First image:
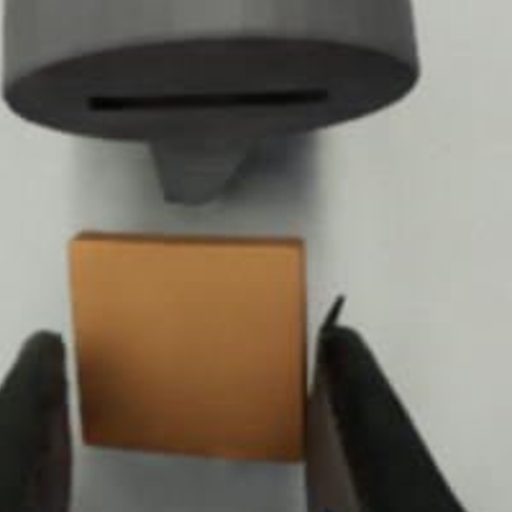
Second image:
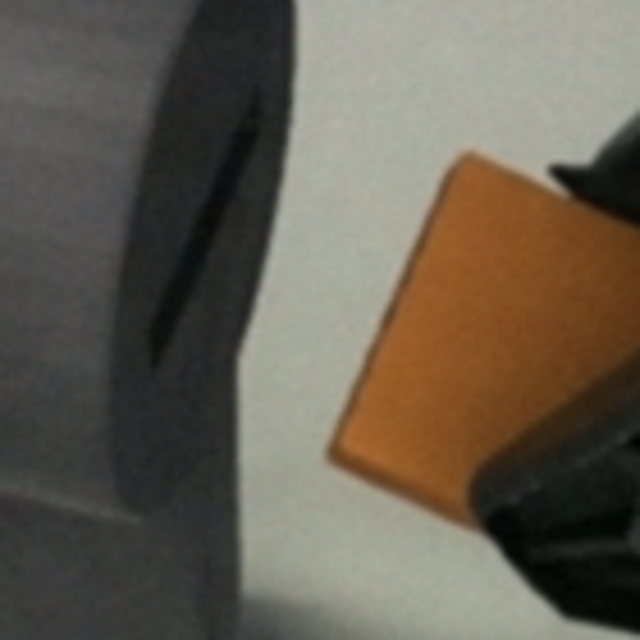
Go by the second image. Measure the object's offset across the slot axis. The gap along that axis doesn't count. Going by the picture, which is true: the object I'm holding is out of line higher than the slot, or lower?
lower
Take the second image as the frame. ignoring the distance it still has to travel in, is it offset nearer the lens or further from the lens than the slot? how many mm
nearer the lens, 2 mm
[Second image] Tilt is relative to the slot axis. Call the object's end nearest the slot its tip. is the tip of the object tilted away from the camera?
no
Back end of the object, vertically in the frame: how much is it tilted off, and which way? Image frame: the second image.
14°, down
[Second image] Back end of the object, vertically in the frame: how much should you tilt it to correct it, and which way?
14°, up
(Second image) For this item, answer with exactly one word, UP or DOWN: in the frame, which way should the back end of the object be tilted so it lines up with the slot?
UP
